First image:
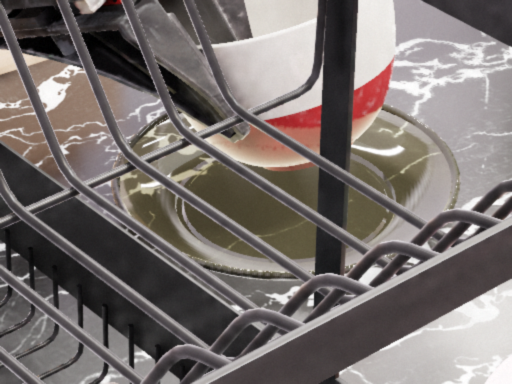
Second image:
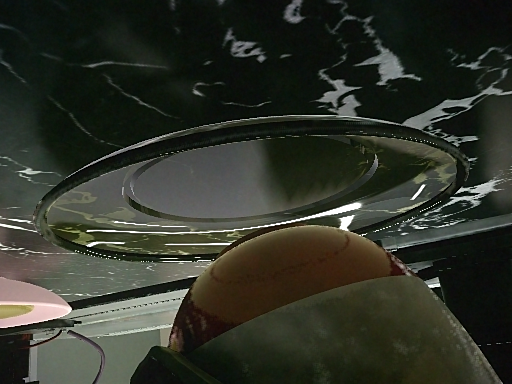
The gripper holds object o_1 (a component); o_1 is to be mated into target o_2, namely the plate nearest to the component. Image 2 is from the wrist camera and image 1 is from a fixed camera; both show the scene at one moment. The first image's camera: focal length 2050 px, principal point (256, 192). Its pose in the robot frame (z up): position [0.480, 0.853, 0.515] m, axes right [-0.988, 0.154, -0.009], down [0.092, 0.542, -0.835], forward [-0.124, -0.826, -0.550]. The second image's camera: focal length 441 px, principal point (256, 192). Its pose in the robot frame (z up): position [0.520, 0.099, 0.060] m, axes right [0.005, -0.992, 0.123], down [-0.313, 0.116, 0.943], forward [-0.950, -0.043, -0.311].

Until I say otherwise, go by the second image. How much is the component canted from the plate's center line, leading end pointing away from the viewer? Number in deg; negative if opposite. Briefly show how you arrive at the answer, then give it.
If it were straight, the component would be seen about 80° from end-on
It's seen about 68° from end-on
Its rear end leans 80 - 68 = 12° toward the viewer, so its leading end points away from the viewer
Final answer: 12
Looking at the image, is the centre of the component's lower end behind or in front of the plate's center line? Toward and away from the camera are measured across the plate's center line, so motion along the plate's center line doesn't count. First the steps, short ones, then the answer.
The second image: leading end at (264, 252), plate at (256, 222)
The first image: leading end at (306, 148), plate at (285, 172)
Let g be the gap along the axis, d the offset away from the second image's camera, and s the offset to the right in the second image
s ≈ 1.7 mm
In the second image it looks 12.6 mm out along the axis: 0.97 g + 0.25 d = 12.6
In the first image it looks 9.5 mm across the axis (right is positive): 0.98 d - 0.21 s = 9.5
Solving: g = 10.4 mm, d = 10.1 mm
Final answer: behind
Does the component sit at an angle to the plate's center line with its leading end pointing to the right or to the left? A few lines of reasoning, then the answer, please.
Leading end at (264, 252)
30 mm back along its center line: (291, 323)
If it were straight, that would be at (274, 329)
The difference has a component of 17.0 px to the right
At about 2.64 px/mm, that's 17.0 / 2.64 = 6.4 mm
Its rear end leans asin(6.4 / 30) = 12° that way, so its leading end points to the left
Final answer: left
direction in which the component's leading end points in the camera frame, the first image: [0.26, 0.89, 0.38]
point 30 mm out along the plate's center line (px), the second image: (266, 300)
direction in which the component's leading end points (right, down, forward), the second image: [-0.32, -0.80, 0.50]
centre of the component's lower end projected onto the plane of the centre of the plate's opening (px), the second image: (261, 227)
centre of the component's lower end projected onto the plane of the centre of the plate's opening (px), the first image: (306, 168)
